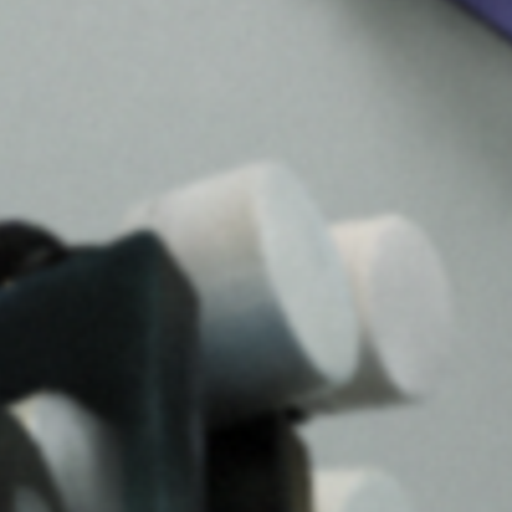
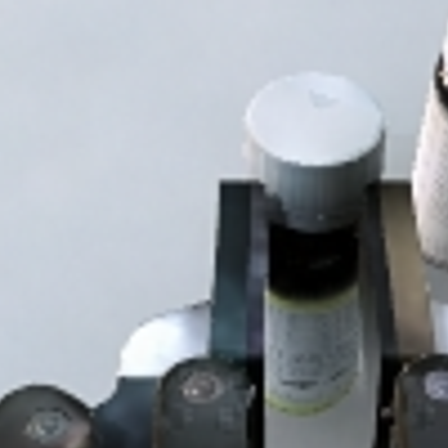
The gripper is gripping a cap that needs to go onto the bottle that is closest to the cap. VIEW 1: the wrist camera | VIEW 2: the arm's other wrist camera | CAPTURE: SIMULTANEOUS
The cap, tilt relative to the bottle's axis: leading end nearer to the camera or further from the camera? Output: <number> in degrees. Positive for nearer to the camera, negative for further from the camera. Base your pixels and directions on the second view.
+15.0
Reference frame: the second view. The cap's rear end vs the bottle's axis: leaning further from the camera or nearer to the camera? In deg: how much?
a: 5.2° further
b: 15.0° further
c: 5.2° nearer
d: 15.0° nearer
b
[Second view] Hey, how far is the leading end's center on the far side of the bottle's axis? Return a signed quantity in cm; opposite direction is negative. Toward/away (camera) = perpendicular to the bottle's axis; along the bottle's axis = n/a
0.0
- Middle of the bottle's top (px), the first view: (100, 328)
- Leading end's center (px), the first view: (174, 317)
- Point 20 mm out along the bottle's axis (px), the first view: (283, 302)
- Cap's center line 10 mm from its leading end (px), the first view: (272, 283)
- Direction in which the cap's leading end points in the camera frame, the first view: [-0.88, 0.34, 0.33]
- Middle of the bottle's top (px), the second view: (310, 209)
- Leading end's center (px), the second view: (313, 182)
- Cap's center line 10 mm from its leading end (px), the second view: (315, 135)
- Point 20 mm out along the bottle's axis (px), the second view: (313, 144)
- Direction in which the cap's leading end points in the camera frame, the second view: [-0.03, 0.69, 0.73]
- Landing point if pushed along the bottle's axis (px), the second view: (311, 207)
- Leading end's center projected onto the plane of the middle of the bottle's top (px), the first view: (102, 327)
